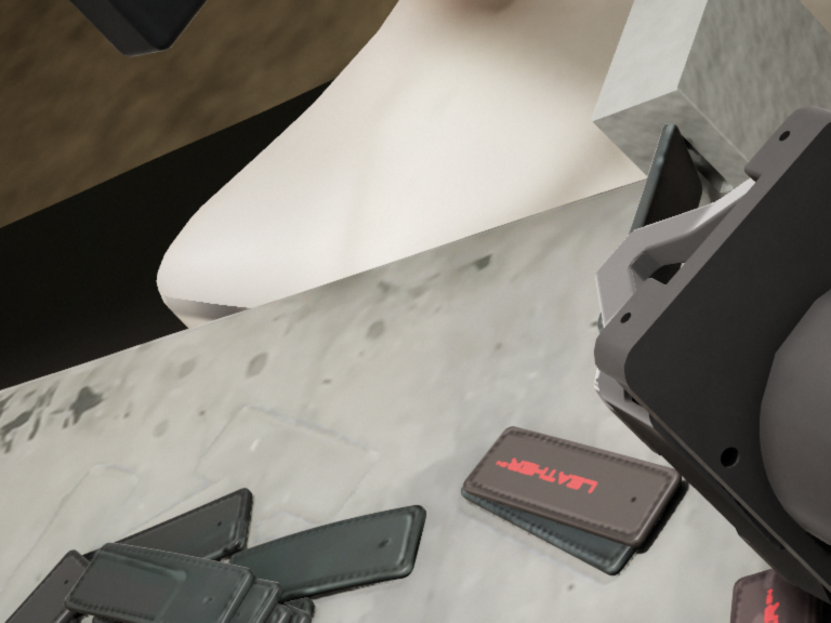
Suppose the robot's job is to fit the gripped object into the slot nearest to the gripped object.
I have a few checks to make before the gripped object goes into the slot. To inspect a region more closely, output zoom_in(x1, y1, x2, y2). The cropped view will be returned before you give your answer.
zoom_in(540, 40, 780, 280)
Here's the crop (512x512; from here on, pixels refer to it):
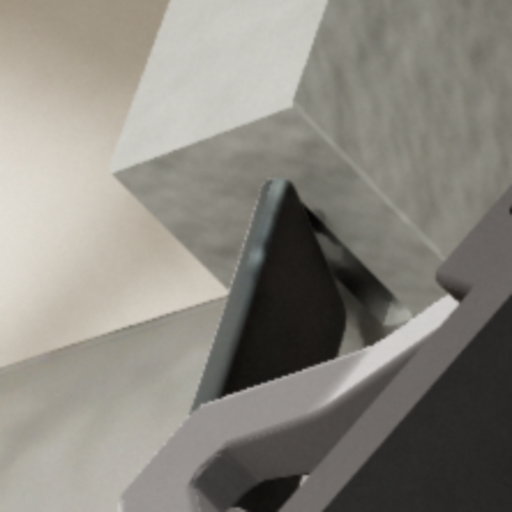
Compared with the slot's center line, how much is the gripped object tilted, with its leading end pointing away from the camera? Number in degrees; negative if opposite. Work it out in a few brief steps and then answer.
If it were straight, the gripped object would be seen about 51° from end-on
It's seen about 46° from end-on
Its tail end leans 51 - 46 = 5° toward the camera, so its leading end points away from the camera
Answer: 5
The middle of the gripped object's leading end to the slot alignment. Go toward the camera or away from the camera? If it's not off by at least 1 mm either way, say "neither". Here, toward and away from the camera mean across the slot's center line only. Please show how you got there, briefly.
Leading end at (308, 242), slot at (336, 257)
Gap along the axis ≈ 2.8 mm
Pushed straight in, it lands at (315, 223)
Its miss has a component of 26.1 px toward the camera
Scale that way ≈ 5.76 px/mm
Offset = 26.1 / 5.76 = 4.5 mm
Answer: away
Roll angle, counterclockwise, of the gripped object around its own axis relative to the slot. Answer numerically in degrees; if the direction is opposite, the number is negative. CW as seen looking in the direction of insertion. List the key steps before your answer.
Across its leading end, its midline runs from (296, 243) to (321, 240)
Matched to the slot, that would run from (298, 246) to (319, 237)
So it's rolled about 19° clockwise
Answer: -19
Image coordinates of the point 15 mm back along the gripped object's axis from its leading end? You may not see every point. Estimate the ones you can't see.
(277, 337)
